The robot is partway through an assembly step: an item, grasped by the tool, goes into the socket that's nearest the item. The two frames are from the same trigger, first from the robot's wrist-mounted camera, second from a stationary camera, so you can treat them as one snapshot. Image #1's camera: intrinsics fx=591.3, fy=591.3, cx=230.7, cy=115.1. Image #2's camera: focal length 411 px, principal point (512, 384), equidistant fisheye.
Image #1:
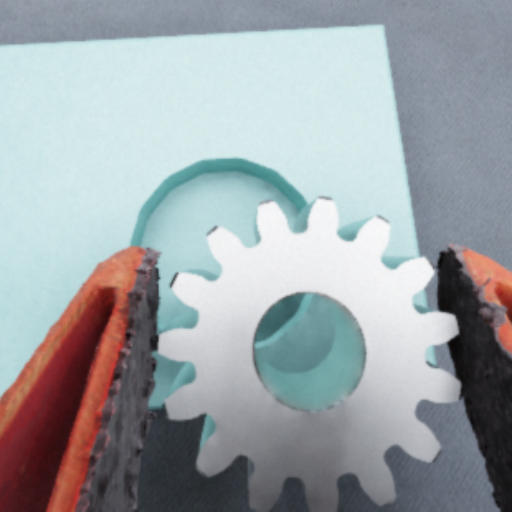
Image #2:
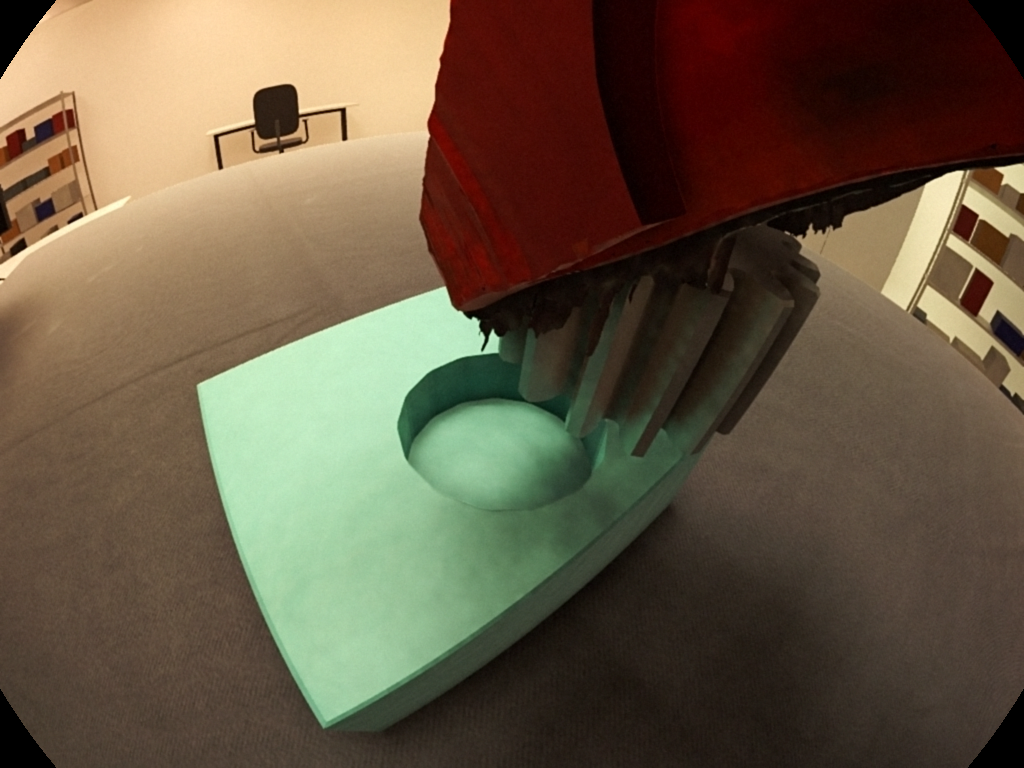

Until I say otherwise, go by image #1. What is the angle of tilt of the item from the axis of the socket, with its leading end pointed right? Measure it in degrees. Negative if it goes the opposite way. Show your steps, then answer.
Leading end at (293, 328)
20 mm back along its center line: (304, 344)
If it were straight, that would be at (307, 333)
The difference has a component of 3.1 px left
At about 6.82 px/mm, that's 3.1 / 6.82 = 0.5 mm
Its upper end leans asin(0.5 / 20) = 1° that way, so its leading end points right
Final answer: 1
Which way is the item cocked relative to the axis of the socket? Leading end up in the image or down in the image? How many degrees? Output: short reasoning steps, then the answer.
Leading end at (293, 328)
20 mm back along its center line: (304, 344)
If it were straight, that would be at (307, 333)
The difference has a component of 10.9 px down in the image
At about 7.3 px/mm, that's 10.9 / 7.3 = 1.5 mm
Its upper end leans asin(1.5 / 20) = 4° that way, so its leading end points up in the image
Final answer: up, 4°
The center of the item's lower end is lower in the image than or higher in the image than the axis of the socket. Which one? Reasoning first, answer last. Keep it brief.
Leading end at (293, 328), socket at (226, 251)
Gap along the axis ≈ 22.8 mm
Pushed straight in, it lands at (281, 324)
Its miss has a component of 72.9 px down in the image
Scale that way ≈ 4.74 px/mm
Offset = 72.9 / 4.74 = 15.4 mm
Final answer: lower
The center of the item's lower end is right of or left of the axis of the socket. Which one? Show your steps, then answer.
Leading end at (293, 328), socket at (226, 251)
Gap along the axis ≈ 22.8 mm
Pushed straight in, it lands at (281, 324)
Its miss has a component of 55.0 px right
Scale that way ≈ 4.55 px/mm
Offset = 55.0 / 4.55 = 12.1 mm
Final answer: right
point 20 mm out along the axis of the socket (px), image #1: (225, 242)
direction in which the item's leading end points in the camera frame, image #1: [0.02, 0.23, 0.97]
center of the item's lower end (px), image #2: (627, 350)
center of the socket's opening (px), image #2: (503, 418)
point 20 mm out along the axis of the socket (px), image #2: (510, 338)
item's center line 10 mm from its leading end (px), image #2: (645, 301)
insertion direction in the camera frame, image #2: [-0.07, 0.74, 0.67]
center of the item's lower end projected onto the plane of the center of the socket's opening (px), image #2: (597, 441)
